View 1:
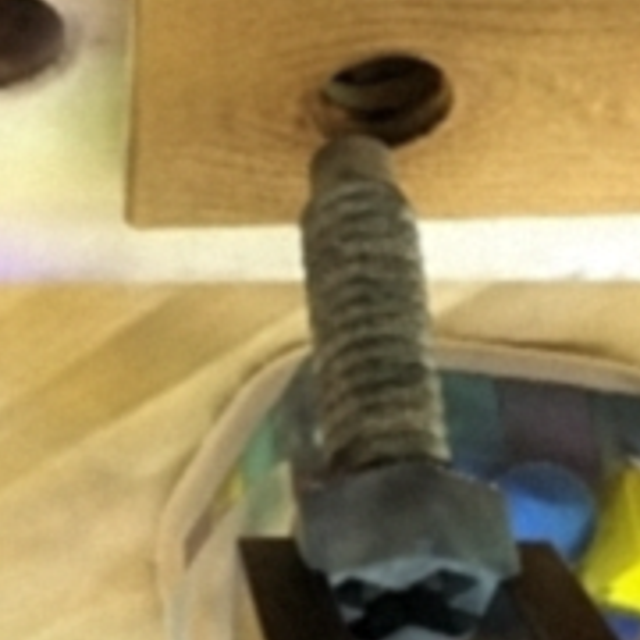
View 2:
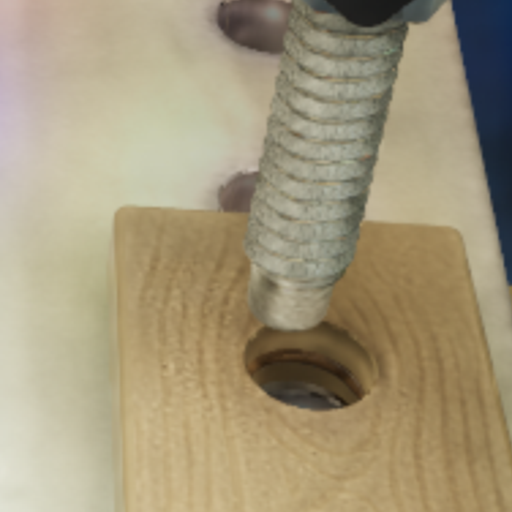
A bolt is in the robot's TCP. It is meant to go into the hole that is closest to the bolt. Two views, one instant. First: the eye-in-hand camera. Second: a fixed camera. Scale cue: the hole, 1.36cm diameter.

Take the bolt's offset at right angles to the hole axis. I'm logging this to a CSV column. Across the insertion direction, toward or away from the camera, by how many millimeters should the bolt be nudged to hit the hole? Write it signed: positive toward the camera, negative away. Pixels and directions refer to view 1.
2.2

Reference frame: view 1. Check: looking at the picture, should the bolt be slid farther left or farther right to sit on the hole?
Farther right

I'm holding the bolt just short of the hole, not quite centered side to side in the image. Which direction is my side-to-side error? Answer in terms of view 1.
Leftward.

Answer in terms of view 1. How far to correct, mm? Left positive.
-4.0 mm
